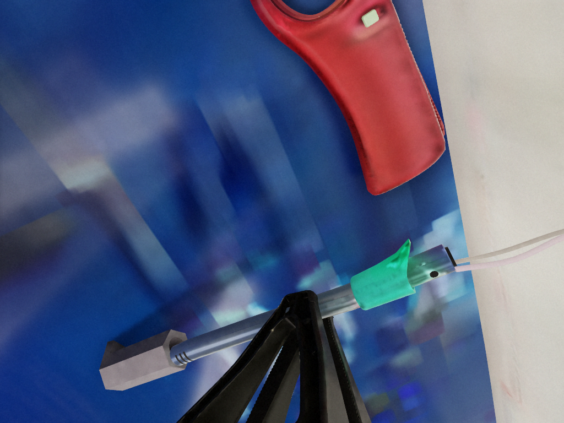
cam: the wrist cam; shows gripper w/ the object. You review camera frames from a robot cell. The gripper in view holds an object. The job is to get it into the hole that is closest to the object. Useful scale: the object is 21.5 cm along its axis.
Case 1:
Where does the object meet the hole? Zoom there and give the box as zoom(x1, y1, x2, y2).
zoom(140, 310, 240, 410)
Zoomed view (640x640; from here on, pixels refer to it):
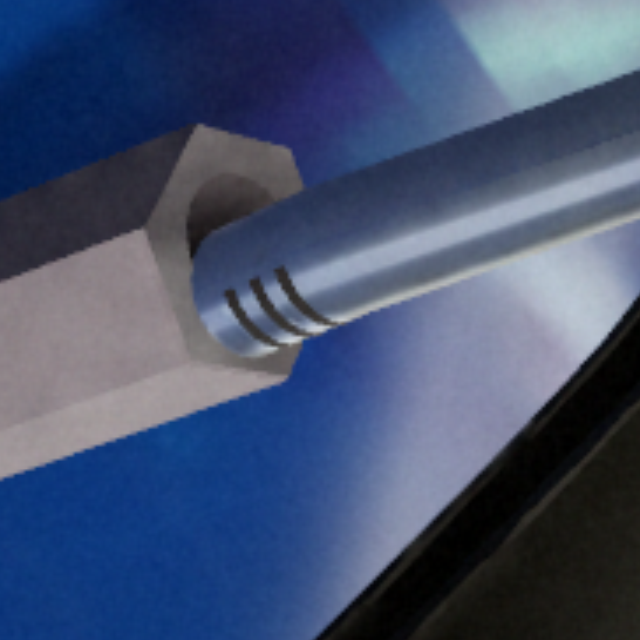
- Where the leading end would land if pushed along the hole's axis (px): (213, 302)

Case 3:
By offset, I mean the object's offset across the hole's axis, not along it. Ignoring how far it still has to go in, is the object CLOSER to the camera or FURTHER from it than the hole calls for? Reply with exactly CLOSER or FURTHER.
CLOSER

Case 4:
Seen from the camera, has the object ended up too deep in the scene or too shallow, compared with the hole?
Too shallow
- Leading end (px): (229, 296)
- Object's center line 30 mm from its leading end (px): (543, 182)

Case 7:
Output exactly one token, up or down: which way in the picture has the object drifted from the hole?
down
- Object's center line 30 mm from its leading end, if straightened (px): (542, 181)
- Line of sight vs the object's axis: 47 degrees
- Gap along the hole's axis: 1.6 mm
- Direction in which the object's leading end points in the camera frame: [-0.85, 0.41, 0.35]
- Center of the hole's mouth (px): (242, 249)
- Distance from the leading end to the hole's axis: 5.3 mm
